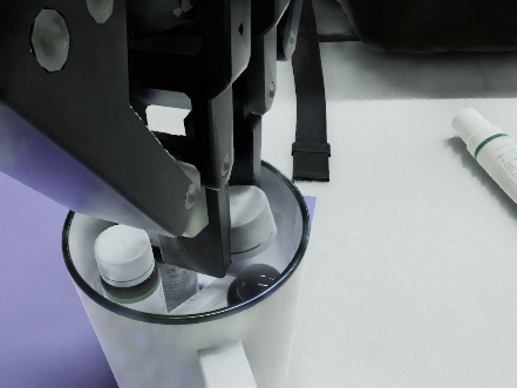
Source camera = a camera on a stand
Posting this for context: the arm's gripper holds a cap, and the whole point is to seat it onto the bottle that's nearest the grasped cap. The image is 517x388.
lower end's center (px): (242, 237)
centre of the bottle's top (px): (259, 280)
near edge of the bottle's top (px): (259, 298)
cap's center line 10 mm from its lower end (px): (234, 213)
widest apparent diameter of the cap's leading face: 68 px
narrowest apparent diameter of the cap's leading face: 44 px
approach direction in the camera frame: [0.10, 0.68, 0.73]
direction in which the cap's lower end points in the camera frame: [0.33, 0.70, 0.63]
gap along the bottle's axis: 2.23 cm
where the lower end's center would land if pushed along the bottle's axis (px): (242, 280)
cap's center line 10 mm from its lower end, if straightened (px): (242, 214)

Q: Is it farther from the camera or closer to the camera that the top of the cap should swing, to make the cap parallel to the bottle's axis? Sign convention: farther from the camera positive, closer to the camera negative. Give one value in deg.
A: -3.6

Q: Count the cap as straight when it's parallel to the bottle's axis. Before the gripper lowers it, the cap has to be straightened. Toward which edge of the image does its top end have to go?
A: Right
